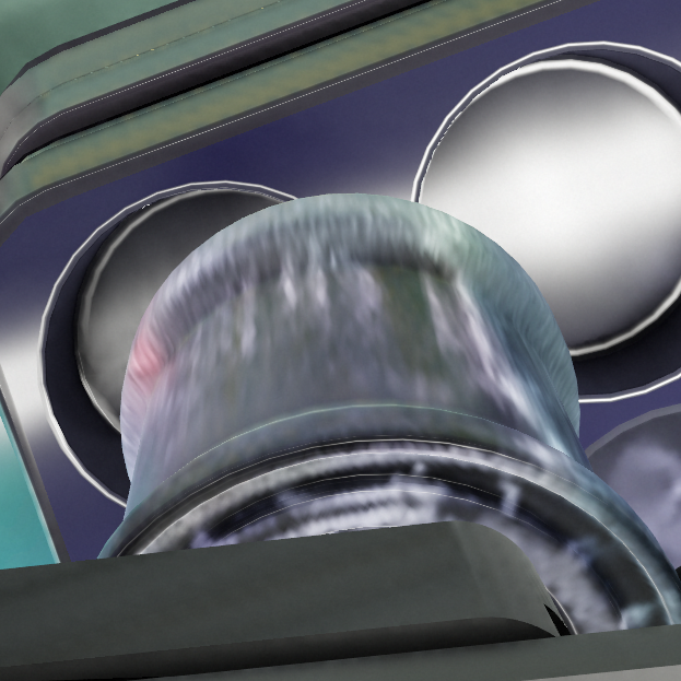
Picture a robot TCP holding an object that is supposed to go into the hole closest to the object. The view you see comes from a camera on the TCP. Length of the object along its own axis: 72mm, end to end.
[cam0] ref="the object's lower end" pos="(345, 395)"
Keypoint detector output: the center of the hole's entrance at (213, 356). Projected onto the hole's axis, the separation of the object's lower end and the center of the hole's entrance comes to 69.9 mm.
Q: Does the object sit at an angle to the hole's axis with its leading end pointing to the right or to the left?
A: Left

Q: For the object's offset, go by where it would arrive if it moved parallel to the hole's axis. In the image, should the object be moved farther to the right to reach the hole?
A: No

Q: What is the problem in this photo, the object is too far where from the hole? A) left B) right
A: B

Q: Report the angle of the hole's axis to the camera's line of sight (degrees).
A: 12

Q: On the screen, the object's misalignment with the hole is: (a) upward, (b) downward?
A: (a) upward

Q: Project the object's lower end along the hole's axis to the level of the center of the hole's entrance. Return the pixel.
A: (337, 320)

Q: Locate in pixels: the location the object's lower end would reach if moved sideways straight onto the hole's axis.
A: (182, 440)

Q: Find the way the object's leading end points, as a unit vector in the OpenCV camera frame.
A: [0.01, -0.33, 0.94]

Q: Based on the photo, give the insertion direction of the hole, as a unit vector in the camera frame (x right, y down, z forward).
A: [0.04, -0.05, 1.00]

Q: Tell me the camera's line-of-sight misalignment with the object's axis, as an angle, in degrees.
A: 29

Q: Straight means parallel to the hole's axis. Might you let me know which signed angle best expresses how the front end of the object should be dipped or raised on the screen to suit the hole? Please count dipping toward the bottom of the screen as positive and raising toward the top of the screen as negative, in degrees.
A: +16°

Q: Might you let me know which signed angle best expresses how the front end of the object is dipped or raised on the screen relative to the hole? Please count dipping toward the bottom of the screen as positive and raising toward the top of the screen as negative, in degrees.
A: -16°

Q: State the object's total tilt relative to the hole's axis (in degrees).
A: 17
